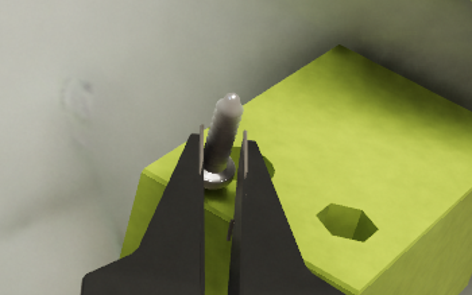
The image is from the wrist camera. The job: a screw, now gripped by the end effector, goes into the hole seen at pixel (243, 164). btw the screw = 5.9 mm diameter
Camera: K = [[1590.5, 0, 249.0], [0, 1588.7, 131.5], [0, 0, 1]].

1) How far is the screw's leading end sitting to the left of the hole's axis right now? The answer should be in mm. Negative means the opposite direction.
3.8
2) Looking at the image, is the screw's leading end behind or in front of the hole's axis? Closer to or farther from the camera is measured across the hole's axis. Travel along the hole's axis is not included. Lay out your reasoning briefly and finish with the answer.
Leading end at (209, 176), hole at (243, 164)
Gap along the axis ≈ 1.8 mm
Pushed straight in, it lands at (206, 187)
Its miss has a component of 32.5 px toward the viewer
Scale that way ≈ 4.15 px/mm
Offset = 32.5 / 4.15 = 7.8 mm
Final answer: in front
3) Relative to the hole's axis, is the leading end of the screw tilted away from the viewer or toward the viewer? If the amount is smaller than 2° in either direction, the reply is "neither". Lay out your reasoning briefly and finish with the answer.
Leading end at (209, 176)
10 mm back along its center line: (225, 122)
If it were straight, that would be at (228, 110)
The difference has a component of 10.1 px toward the viewer
At about 4.12 px/mm, that's 10.1 / 4.12 = 2.5 mm
Its rear end leans asin(2.5 / 10) = 14° that way, so its leading end points away from the viewer
Final answer: away
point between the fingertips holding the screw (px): (218, 128)
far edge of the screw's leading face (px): (214, 159)
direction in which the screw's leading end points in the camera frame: [-0.21, 0.68, 0.70]
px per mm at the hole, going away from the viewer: 4.0
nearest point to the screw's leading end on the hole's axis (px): (246, 153)
